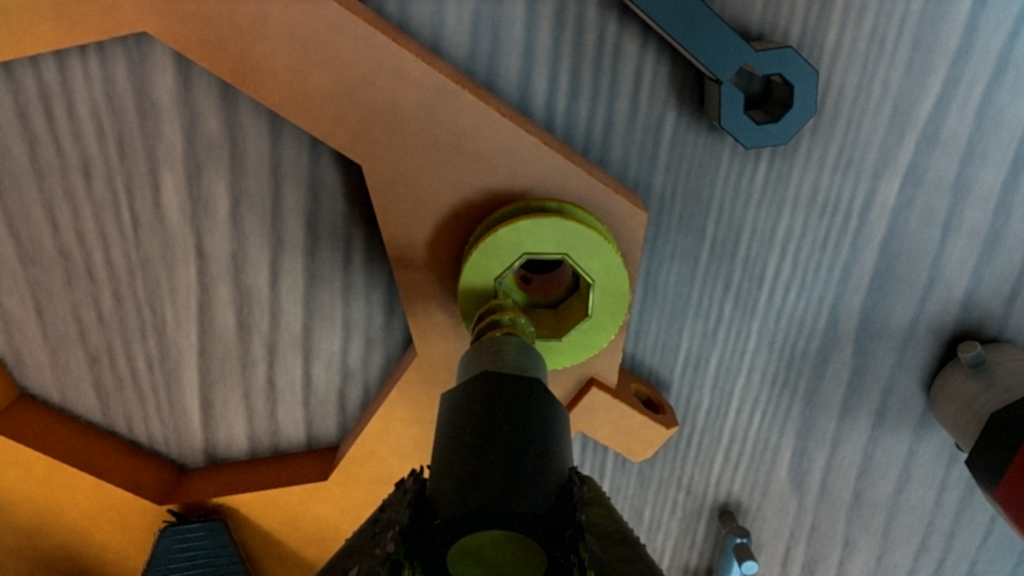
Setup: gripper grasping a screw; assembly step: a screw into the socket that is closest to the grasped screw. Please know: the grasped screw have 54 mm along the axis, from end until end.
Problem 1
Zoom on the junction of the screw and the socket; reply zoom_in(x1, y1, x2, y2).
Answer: zoom_in(330, 226, 680, 576)
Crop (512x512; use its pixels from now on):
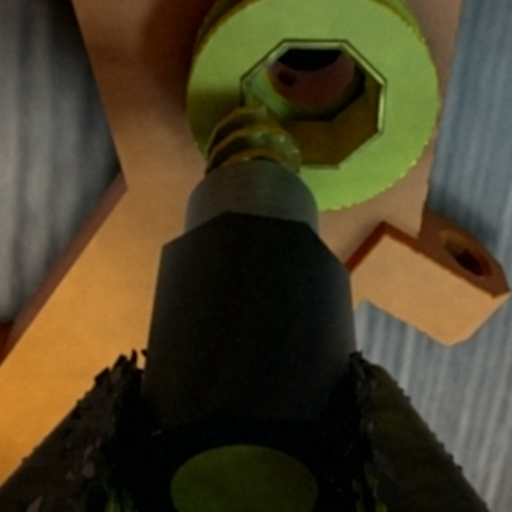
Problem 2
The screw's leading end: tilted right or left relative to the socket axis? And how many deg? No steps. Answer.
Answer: 1° right
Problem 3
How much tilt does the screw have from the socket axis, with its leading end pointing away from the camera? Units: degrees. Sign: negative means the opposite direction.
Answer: -7
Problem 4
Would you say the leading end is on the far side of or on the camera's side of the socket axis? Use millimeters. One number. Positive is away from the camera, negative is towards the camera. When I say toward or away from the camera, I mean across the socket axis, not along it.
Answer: 3
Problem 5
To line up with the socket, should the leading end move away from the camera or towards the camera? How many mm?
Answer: 3 mm towards
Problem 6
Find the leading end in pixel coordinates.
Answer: [254, 138]
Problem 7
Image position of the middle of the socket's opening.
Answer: [312, 107]
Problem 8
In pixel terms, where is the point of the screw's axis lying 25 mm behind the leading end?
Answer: [250, 268]
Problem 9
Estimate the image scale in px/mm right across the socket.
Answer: 7.4
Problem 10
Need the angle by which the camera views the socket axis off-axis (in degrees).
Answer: 27
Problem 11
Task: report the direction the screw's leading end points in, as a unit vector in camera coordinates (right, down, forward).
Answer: [0.01, -0.54, 0.84]
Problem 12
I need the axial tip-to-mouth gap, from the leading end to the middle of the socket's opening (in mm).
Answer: 2
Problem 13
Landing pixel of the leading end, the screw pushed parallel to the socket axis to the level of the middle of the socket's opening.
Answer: [254, 130]
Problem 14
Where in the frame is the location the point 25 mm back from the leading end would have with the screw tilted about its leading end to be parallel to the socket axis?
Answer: [251, 246]
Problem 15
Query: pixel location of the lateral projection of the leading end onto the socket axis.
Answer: [312, 115]
